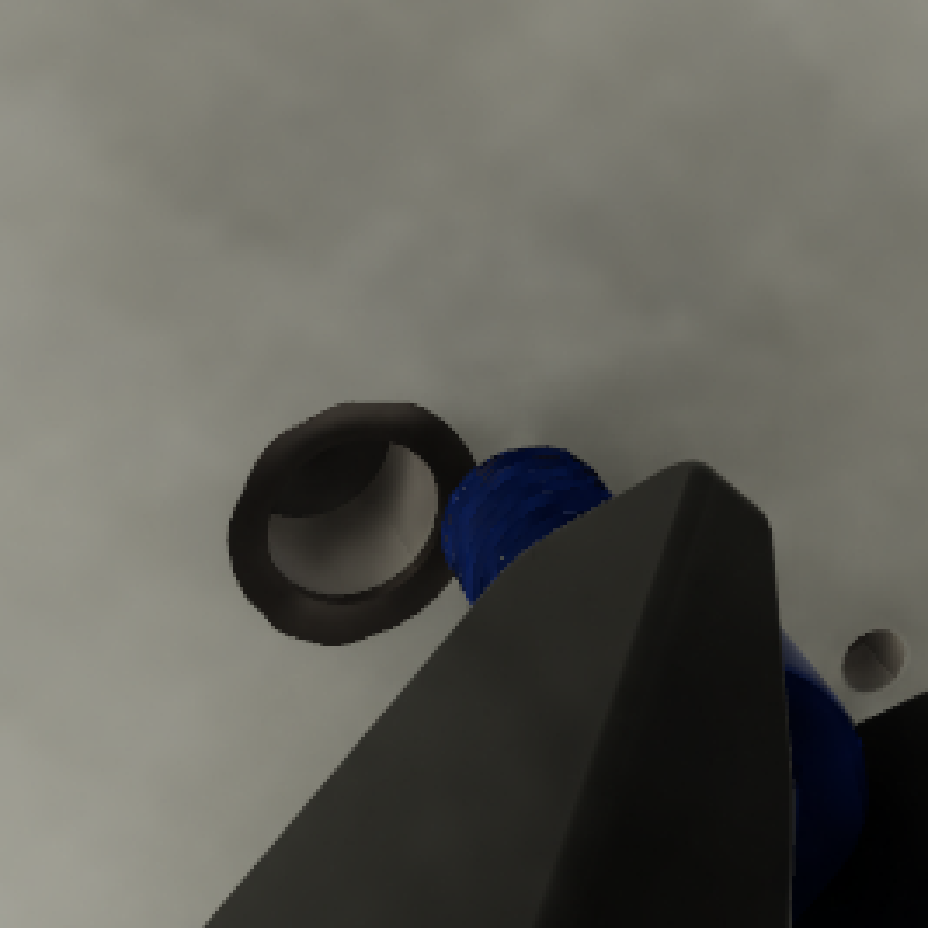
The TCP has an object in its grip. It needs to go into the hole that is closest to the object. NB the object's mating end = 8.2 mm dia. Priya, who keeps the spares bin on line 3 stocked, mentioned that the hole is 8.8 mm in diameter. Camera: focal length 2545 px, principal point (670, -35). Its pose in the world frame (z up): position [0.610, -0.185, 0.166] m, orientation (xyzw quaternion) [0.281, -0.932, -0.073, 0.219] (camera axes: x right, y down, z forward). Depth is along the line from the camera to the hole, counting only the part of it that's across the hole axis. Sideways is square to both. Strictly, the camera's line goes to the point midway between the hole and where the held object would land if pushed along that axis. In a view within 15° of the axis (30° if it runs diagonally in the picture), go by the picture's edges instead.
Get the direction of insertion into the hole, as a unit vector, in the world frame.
[0.00, 0.00, -1.00]
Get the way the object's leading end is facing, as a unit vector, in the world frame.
[-0.10, 0.02, -1.00]
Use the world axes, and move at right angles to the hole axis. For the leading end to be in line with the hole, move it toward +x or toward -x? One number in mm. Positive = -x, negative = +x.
-4.7
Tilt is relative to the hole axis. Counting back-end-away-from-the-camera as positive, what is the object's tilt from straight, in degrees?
-6 degrees
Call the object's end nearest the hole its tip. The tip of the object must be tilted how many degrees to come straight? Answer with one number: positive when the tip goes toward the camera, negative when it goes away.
+6°
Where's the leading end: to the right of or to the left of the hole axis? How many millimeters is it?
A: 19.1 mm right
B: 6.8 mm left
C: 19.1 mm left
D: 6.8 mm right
D
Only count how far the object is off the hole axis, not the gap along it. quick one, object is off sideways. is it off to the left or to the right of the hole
to the right
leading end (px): (524, 521)
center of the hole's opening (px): (356, 522)
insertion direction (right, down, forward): [-0.37, -0.26, 0.89]
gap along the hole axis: 5.4 mm
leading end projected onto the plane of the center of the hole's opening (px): (490, 472)
